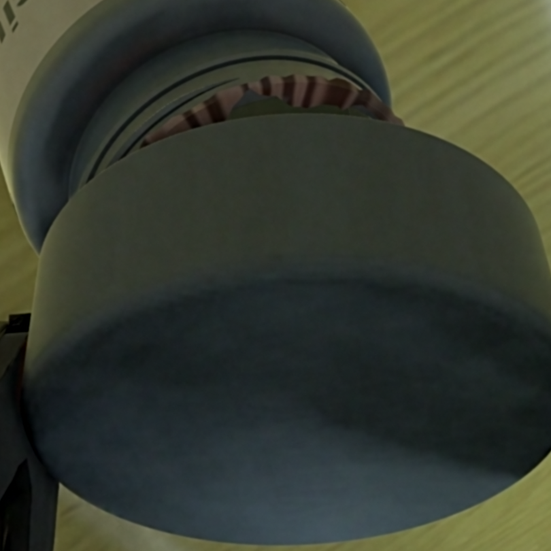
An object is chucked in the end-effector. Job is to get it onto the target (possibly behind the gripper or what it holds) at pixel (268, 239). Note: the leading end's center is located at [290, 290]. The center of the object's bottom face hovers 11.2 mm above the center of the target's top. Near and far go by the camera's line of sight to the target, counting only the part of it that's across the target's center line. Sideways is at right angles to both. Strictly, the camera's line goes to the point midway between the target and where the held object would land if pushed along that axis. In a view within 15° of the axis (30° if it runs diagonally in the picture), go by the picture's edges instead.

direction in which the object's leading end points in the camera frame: [-0.02, -0.71, 0.70]
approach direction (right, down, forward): [-0.35, -0.49, 0.80]
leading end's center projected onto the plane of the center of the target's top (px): [251, 229]
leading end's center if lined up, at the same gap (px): [308, 300]
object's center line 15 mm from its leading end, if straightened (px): [354, 391]
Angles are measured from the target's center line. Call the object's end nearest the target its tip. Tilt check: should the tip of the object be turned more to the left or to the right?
left
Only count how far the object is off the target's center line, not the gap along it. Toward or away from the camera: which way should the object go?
Away from the camera
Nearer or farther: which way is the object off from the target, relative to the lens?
Nearer
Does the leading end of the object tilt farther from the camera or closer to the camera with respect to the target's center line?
closer
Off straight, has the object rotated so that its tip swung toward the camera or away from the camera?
Toward the camera
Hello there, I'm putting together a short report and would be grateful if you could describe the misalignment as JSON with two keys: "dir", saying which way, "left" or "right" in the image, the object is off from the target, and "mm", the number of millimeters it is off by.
{"dir": "left", "mm": 1.0}
